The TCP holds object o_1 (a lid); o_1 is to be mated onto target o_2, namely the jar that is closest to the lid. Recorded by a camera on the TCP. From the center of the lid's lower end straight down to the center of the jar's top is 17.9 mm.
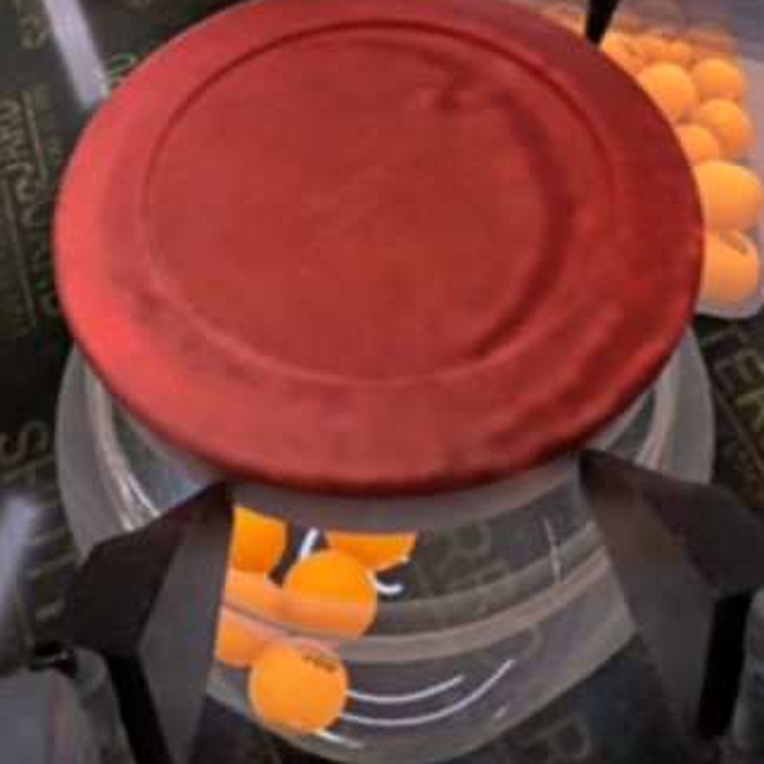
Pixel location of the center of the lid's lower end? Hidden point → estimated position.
(378, 238)
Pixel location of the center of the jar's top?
(380, 317)
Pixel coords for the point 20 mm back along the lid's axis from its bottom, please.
(377, 178)
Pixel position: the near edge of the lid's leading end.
(389, 535)
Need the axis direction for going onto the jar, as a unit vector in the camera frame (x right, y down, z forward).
[0.02, 0.35, 0.94]
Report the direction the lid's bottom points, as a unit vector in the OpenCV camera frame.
[0.01, 0.29, 0.96]
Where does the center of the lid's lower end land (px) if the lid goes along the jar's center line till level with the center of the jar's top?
(380, 287)
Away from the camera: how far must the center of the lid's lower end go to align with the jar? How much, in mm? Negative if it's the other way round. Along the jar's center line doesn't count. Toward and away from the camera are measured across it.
-8.4
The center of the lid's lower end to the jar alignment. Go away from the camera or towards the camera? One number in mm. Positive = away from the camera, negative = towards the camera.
-8.4
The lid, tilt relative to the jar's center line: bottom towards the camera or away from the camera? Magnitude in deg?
away, 4.1 degrees
